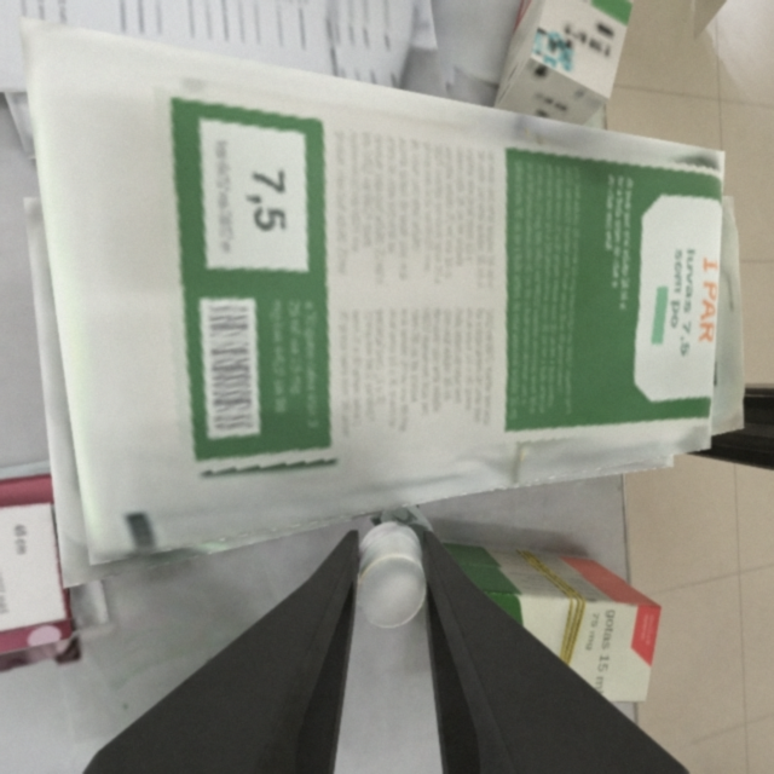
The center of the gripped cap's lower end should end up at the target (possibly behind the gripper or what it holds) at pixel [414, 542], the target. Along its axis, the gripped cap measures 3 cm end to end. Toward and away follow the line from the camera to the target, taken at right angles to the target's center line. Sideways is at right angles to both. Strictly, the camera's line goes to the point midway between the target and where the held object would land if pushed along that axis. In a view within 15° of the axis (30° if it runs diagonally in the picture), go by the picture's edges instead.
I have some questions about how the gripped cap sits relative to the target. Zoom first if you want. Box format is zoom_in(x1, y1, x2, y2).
zoom_in(300, 470, 470, 640)
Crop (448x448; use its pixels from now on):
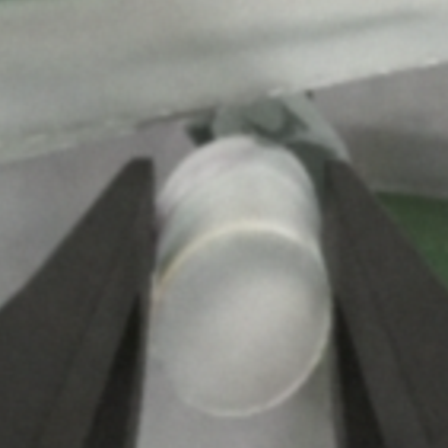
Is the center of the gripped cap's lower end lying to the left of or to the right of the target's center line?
left
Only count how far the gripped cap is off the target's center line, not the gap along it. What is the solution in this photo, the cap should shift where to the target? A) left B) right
B
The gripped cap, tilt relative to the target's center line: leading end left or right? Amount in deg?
right, 5°
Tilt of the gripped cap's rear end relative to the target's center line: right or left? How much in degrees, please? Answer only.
left, 5°
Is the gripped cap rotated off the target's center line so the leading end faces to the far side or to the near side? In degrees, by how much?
far side, 13°
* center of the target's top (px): (301, 190)
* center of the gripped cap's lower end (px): (234, 215)
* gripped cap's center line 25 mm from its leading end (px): (240, 300)
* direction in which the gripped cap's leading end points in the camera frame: [-0.02, 0.16, 0.99]
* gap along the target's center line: 4 mm
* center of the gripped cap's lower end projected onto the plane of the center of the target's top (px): (228, 200)
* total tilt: 14°
